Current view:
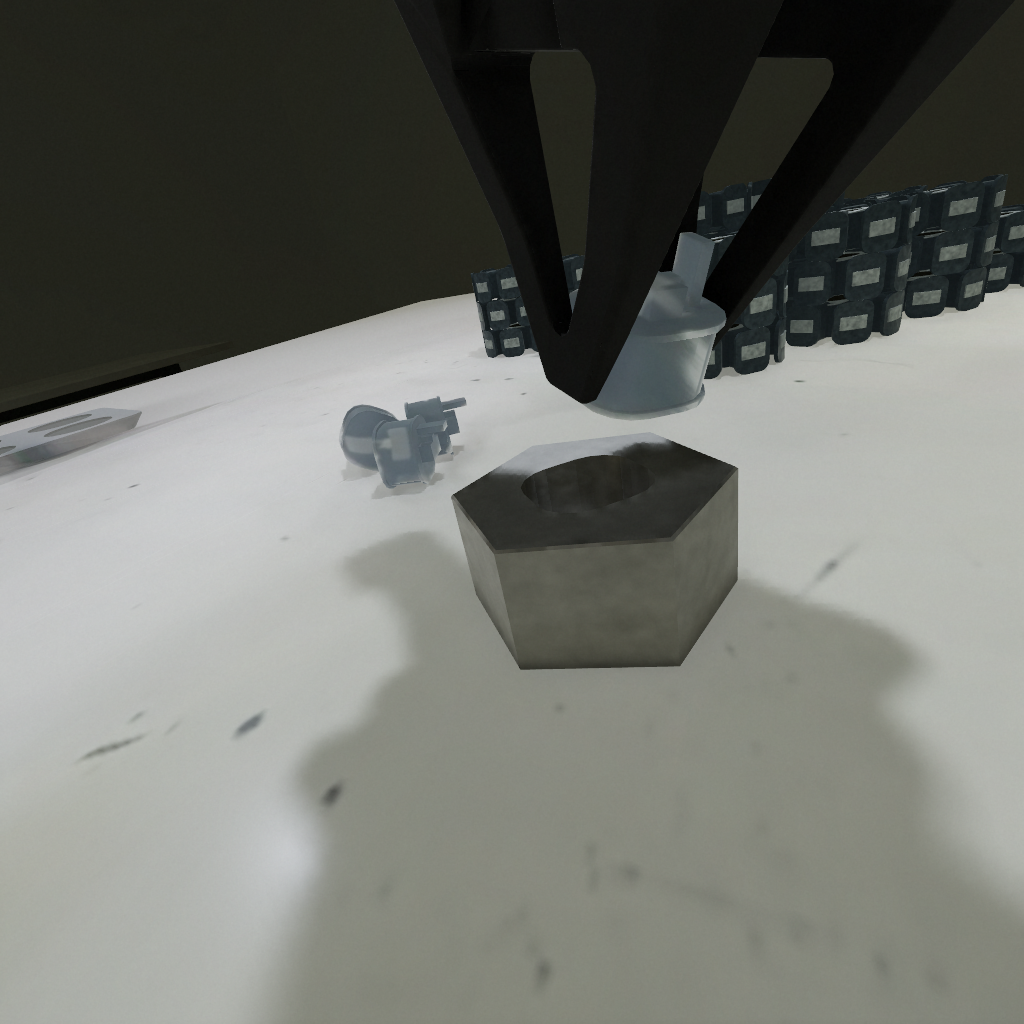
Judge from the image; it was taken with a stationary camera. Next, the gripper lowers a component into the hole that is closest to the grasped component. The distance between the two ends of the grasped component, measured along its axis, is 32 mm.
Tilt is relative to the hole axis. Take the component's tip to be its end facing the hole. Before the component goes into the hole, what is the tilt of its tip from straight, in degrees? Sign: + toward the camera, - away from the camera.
-14°
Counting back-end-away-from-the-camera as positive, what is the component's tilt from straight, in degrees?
-14 degrees
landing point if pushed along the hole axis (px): (638, 477)
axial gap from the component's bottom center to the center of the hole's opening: 24.8 mm
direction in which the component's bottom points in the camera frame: [-0.02, 0.75, 0.66]
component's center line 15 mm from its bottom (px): (641, 324)
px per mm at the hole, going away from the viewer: 1.5
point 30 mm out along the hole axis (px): (571, 371)
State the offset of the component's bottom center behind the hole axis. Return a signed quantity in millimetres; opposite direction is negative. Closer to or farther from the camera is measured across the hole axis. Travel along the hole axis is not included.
-1.6
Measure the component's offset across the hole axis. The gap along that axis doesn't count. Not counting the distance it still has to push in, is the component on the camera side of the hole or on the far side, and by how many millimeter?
On the camera side, 1.6 mm.
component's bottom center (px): (630, 385)
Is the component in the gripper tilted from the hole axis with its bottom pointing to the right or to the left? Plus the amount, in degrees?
13° left
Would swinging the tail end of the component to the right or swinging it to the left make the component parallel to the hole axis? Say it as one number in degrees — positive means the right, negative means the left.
-13
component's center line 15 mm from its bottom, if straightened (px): (625, 321)
